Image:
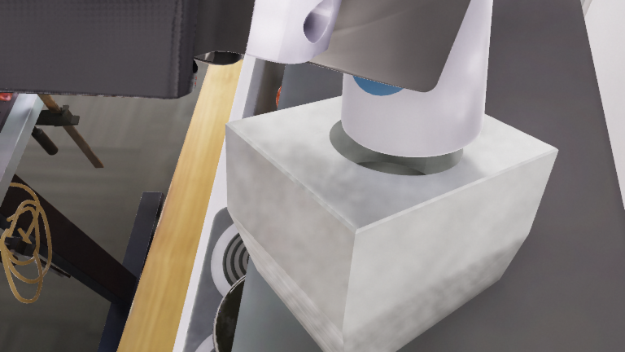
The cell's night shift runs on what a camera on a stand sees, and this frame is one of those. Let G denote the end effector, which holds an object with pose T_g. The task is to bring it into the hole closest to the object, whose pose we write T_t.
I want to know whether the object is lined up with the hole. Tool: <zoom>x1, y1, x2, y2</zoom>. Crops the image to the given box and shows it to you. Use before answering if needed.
<zoom>300, 10, 550, 260</zoom>
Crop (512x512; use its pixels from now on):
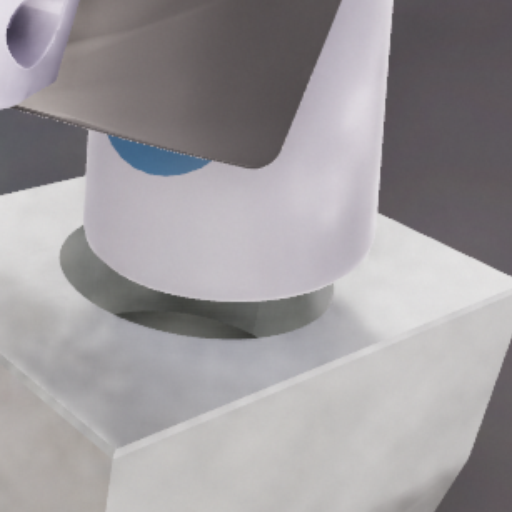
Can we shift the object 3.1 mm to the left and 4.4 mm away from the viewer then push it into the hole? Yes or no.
No. Tilt the object's tail end 5.9 deg to the right, pivoting on its leading end. Then make that move, and slide it straight in.
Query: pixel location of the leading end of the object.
[224, 242]
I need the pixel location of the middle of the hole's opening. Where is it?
[195, 267]
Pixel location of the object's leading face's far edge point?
[232, 188]
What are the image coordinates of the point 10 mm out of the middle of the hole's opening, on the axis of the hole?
[207, 196]
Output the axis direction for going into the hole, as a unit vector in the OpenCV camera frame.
[-0.06, 0.85, 0.53]
